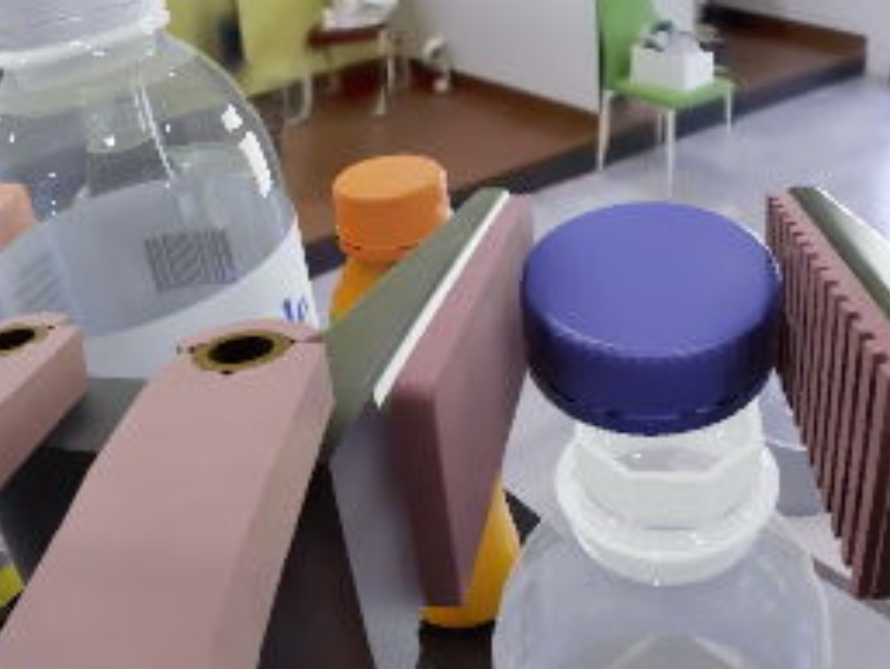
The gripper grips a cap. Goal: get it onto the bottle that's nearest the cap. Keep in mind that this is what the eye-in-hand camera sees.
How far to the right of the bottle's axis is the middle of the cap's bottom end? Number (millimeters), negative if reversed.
-2.5

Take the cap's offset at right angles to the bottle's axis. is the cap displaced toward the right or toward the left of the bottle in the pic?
toward the left

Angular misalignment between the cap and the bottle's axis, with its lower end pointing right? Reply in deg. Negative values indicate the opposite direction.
0

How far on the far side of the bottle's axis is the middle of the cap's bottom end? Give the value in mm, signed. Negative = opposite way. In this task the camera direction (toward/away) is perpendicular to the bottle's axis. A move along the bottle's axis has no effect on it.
0.1

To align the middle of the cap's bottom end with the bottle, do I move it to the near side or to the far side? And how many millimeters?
Near side, 0.1 mm

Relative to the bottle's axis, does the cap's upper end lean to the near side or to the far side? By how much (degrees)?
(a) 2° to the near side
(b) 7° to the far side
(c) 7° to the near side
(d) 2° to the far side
c

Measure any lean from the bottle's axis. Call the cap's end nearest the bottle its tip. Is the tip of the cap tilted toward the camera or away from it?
away
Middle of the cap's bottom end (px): (650, 343)
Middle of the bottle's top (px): (668, 417)
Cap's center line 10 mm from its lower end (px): (650, 279)
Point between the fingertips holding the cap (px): (649, 266)
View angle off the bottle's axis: 51°
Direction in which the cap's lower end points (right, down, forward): [0.01, 0.81, 0.58]

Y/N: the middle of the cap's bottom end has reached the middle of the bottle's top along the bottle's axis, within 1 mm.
No
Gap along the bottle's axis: 11.7 mm
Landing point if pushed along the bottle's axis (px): (649, 416)
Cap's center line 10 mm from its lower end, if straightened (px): (650, 273)
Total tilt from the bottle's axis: 7°
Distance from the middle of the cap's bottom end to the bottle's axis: 2.5 mm
